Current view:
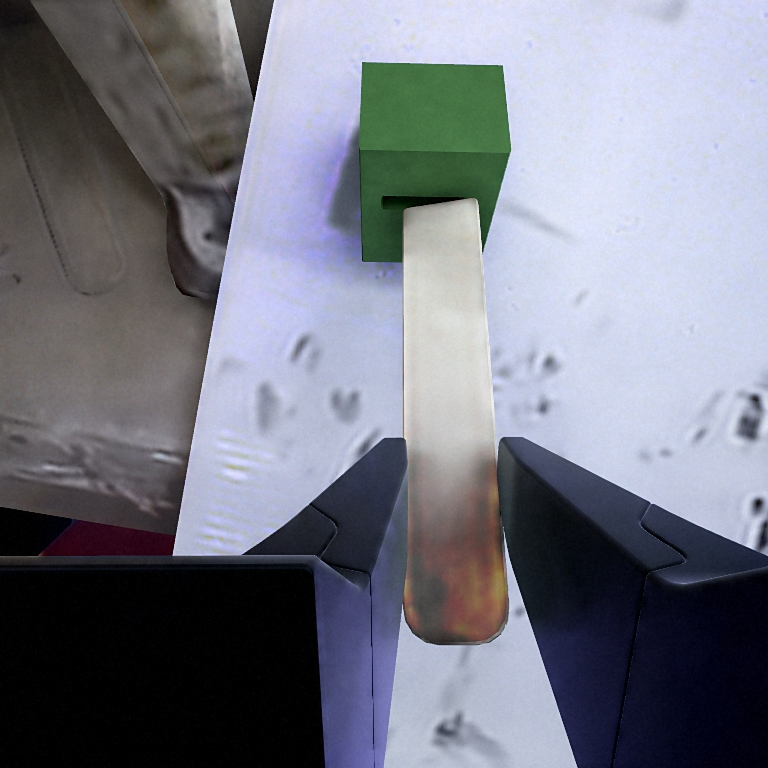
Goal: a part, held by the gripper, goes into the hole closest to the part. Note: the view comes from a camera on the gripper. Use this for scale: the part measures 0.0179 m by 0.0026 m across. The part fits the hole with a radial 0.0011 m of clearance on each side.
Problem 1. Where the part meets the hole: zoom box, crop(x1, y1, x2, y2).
crop(280, 140, 610, 470)
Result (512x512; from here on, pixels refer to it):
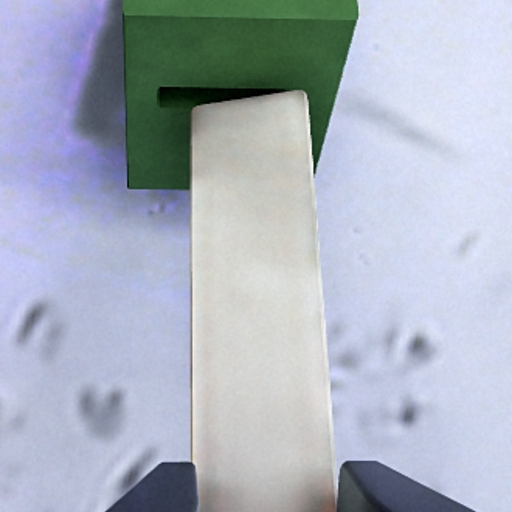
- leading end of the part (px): (248, 101)
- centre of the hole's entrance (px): (221, 98)
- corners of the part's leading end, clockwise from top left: (189, 104), (306, 86), (307, 98), (192, 116)
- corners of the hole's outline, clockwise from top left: (157, 86), (287, 89), (283, 110), (156, 107)
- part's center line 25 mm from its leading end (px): (253, 236)
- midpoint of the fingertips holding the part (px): (258, 505)
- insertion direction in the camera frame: [0.01, -0.91, 0.41]
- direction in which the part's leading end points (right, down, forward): [0.01, -0.89, 0.46]
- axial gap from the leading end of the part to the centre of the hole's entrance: 2.7 mm
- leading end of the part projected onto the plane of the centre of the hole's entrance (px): (247, 88)
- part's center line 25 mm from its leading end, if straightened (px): (253, 241)

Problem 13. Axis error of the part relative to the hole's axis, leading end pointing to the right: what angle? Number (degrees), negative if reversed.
-0.2

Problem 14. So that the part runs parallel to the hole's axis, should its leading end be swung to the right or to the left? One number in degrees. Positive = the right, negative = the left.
0.2

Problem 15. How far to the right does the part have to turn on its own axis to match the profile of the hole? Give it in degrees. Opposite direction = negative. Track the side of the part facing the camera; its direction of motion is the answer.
14.1

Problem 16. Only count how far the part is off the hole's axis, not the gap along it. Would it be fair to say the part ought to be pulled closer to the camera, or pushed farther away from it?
pushed

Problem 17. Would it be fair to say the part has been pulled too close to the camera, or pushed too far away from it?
pulled

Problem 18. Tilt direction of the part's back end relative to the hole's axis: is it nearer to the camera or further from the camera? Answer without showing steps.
nearer

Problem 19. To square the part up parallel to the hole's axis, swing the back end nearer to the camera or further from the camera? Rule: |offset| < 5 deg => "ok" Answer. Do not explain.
ok
